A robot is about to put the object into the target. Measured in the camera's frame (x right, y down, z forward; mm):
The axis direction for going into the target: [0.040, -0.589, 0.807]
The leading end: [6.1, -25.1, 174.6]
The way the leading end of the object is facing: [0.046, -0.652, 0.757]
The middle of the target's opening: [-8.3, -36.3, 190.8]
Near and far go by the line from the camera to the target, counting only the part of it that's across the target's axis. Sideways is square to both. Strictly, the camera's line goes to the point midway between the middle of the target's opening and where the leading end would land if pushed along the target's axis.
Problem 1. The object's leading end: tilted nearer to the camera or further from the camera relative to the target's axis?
nearer
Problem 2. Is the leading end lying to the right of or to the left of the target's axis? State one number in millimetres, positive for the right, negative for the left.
15.1
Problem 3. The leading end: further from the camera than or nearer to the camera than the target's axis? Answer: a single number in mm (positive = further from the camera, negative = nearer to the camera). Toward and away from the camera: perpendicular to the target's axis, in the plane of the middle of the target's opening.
-1.9
